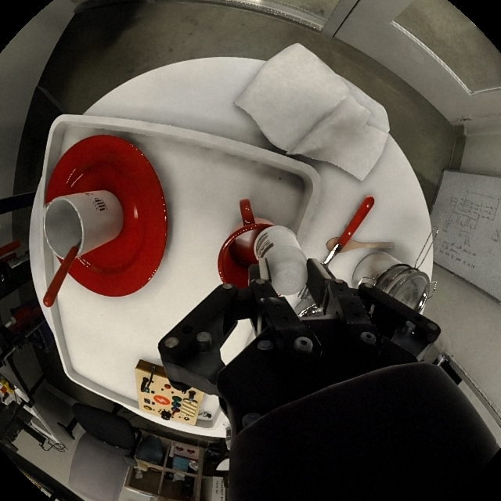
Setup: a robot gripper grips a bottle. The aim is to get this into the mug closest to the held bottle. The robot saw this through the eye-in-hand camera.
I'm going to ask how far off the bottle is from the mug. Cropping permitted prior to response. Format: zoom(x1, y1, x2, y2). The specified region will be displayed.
zoom(180, 110, 370, 300)
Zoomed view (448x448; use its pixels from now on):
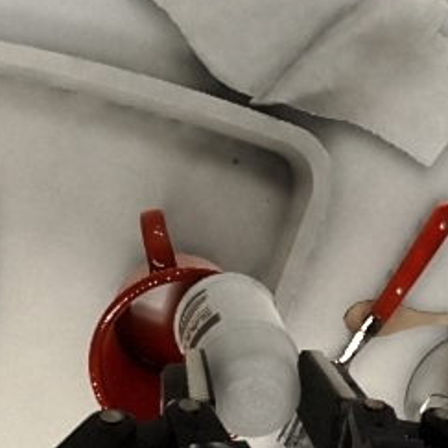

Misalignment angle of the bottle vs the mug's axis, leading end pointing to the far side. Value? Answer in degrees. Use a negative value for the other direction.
-2.9

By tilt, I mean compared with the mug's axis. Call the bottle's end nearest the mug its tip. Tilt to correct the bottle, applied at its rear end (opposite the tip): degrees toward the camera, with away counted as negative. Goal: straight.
2.9°

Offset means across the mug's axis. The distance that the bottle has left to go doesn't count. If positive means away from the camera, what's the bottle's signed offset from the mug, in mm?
-18.2 mm
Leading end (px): [227, 324]
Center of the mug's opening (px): [188, 368]
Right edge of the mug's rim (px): [274, 343]
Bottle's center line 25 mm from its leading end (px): [236, 346]
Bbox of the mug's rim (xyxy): [100, 281, 275, 444]
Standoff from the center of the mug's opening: 8.8 mm
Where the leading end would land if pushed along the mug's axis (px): [224, 318]
